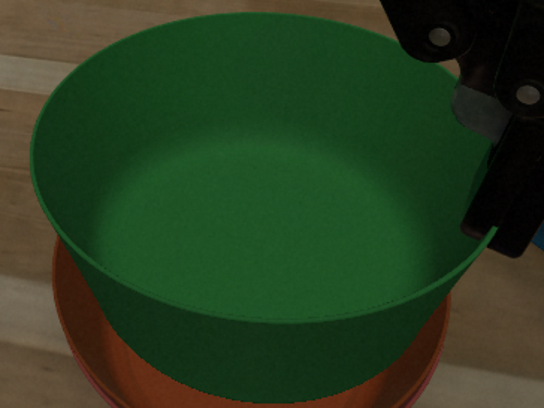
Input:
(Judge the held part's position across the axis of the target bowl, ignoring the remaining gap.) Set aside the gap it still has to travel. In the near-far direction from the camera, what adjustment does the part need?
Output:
Move it farther from the camera.
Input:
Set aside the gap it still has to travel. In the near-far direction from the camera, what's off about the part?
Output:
It's too near the camera.
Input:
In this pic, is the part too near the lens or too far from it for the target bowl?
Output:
Too near
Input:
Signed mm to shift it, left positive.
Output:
3.3 mm
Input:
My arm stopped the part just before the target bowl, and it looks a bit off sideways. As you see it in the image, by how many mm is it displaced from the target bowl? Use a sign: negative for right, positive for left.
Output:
-3.3 mm
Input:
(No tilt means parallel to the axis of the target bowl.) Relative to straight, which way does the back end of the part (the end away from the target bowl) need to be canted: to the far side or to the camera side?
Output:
Camera side
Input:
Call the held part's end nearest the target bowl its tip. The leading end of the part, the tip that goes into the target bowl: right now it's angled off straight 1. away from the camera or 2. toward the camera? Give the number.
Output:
2
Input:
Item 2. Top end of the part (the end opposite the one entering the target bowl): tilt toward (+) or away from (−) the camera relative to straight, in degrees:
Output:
-5.6°
